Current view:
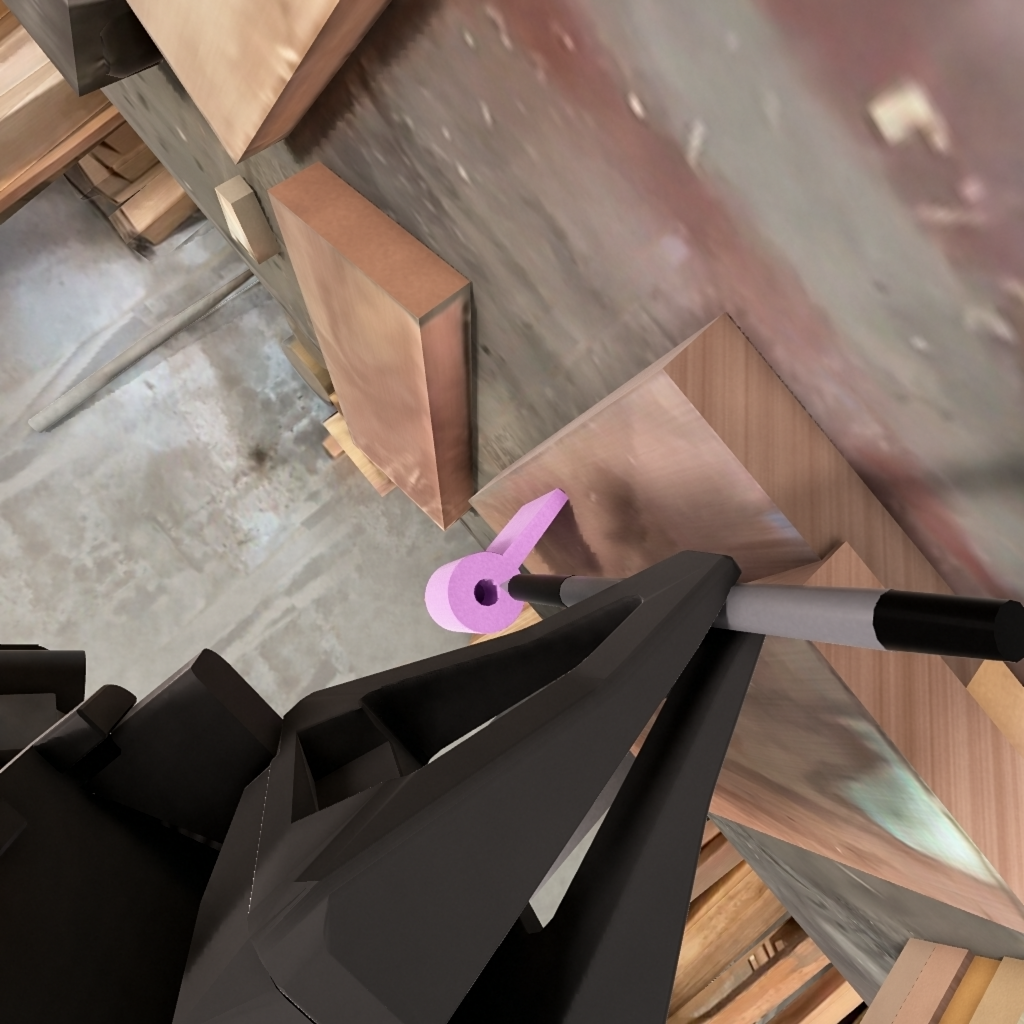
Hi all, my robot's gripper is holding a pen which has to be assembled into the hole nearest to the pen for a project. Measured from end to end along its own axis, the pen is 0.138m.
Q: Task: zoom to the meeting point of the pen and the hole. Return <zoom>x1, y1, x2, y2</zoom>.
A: <zoom>430, 530, 560, 660</zoom>
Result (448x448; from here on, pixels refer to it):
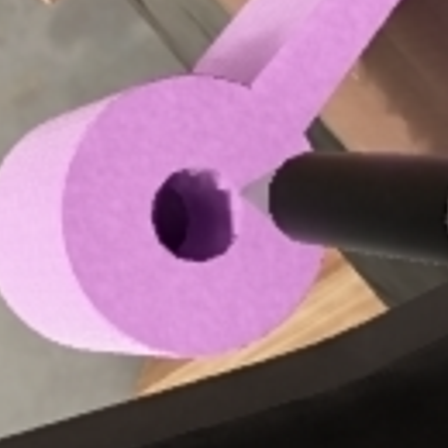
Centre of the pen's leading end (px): (244, 192)
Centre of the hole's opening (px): (197, 214)
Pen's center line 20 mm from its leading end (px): (342, 200)
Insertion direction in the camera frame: [-0.30, 0.15, 0.94]
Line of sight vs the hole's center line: 16°
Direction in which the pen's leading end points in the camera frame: [-0.39, 0.07, 0.92]
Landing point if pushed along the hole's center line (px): (186, 201)

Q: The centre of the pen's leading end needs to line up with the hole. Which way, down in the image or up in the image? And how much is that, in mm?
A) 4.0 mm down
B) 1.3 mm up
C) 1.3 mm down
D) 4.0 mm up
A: C

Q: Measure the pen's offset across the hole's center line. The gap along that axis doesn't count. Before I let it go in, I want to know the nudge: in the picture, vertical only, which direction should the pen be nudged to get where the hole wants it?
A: Down

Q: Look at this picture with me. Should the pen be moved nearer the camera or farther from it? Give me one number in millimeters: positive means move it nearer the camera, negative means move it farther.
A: -0.9 mm

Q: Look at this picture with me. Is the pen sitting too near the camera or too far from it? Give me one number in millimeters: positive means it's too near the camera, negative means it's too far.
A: +0.9 mm

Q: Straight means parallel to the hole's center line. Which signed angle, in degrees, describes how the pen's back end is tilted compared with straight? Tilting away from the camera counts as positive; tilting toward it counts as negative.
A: +5°

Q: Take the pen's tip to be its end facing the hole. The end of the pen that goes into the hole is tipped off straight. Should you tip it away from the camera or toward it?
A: away

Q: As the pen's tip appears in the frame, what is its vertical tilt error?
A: Tip tilted up

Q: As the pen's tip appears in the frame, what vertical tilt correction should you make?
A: Tip tilted down
